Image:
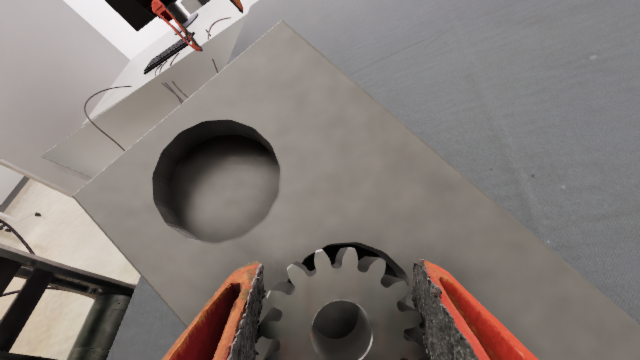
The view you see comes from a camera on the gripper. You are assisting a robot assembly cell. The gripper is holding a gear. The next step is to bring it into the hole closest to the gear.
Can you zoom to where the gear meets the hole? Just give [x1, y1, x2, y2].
[190, 30, 520, 360]
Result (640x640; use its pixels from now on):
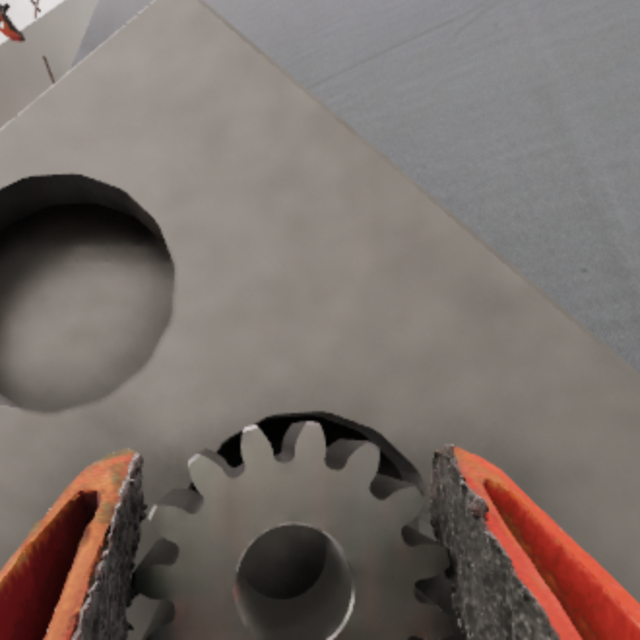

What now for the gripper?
Shift the gear 5 mm right. Then slide it straight in.
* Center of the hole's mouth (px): [309, 548]
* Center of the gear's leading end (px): [281, 550]
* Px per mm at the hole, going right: 5.8
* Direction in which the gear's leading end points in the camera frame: [-0.02, 0.22, 0.98]
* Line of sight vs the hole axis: 10°

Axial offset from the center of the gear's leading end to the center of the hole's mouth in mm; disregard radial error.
Hard to tell from nearly end-on: roughly 0 to 11 mm. A look from the side would settle it.
